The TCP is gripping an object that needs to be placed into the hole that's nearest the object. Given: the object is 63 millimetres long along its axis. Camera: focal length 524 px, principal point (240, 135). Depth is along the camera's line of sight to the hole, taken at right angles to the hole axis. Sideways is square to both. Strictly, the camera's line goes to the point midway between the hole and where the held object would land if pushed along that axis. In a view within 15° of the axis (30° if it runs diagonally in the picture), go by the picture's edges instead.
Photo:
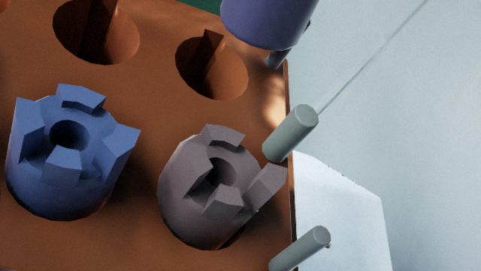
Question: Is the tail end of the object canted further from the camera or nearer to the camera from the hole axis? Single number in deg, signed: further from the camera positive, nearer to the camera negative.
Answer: +8

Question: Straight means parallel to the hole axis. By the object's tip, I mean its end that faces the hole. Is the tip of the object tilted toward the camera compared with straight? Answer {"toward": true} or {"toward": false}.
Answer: {"toward": true}

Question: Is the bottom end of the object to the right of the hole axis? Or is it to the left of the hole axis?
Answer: right

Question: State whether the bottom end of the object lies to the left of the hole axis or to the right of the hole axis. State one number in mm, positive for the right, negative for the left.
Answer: +6.8

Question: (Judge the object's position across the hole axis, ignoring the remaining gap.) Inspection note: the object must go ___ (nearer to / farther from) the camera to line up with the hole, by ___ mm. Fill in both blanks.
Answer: Nearer to, 5.6 mm

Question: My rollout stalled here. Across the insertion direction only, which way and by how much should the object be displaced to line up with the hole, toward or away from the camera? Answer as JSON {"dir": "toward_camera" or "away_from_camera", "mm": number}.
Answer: {"dir": "toward_camera", "mm": 5.6}

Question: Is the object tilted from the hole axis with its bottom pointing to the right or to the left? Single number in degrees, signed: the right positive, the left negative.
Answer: +8
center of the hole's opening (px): (212, 63)
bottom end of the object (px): (258, 26)
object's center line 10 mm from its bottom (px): (269, 2)
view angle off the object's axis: 61°
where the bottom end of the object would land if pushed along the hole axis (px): (233, 64)
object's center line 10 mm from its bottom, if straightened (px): (271, 6)
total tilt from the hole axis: 12°
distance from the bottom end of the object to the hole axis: 8.8 mm
